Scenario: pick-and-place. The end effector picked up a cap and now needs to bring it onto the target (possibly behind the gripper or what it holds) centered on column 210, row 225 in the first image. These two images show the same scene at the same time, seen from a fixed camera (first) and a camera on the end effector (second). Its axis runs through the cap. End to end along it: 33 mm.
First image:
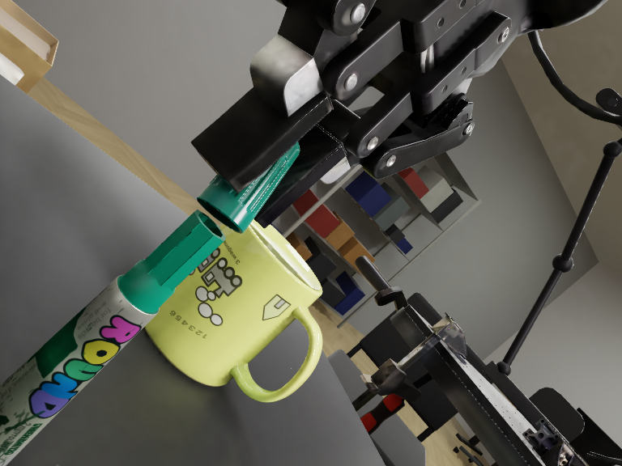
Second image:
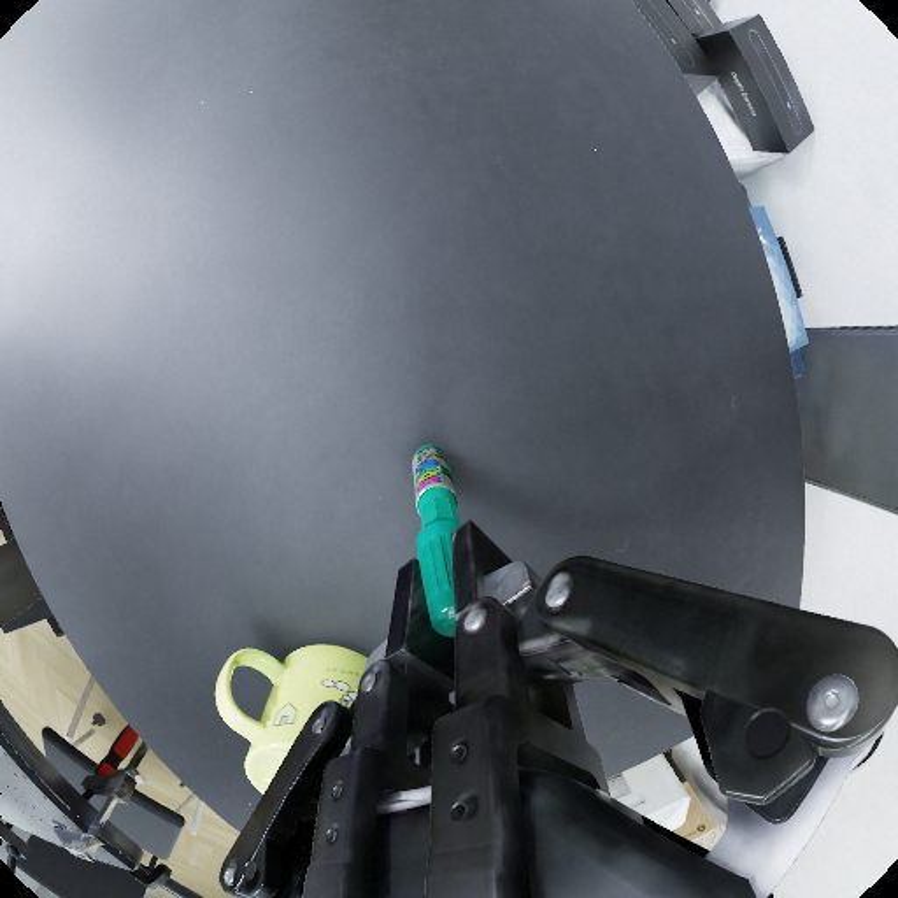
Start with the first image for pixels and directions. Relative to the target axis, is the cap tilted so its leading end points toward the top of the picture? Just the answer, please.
no
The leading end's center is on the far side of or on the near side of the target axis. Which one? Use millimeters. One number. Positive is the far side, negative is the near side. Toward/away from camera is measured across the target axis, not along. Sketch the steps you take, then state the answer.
The first image: leading end at (219, 216), target at (210, 225)
The second image: leading end at (443, 540), target at (442, 534)
Let g be the gap along the axis, d the offset away from the first image's camera, and s the offset downward in the first image
s ≈ 0.0 mm
In the first image it looks 3.7 mm out along the axis: 0.97 g + 0.24 d = 3.7
In the second image it looks 1.7 mm out along the axis: 0.38 g + 0.88 d - 0.29 s = 1.7
Solving: g = 3.7 mm, d = 0.3 mm
=> 0.3
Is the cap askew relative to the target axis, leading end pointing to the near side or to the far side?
near side
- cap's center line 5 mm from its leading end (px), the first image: (229, 203)
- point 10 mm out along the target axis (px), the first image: (234, 202)
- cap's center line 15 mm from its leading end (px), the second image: (450, 575)
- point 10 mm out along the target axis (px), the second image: (444, 547)
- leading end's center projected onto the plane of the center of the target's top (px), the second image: (442, 535)
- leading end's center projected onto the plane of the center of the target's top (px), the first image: (210, 225)
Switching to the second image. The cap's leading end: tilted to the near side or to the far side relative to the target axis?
near side
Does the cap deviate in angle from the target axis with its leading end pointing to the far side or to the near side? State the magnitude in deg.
22° to the near side
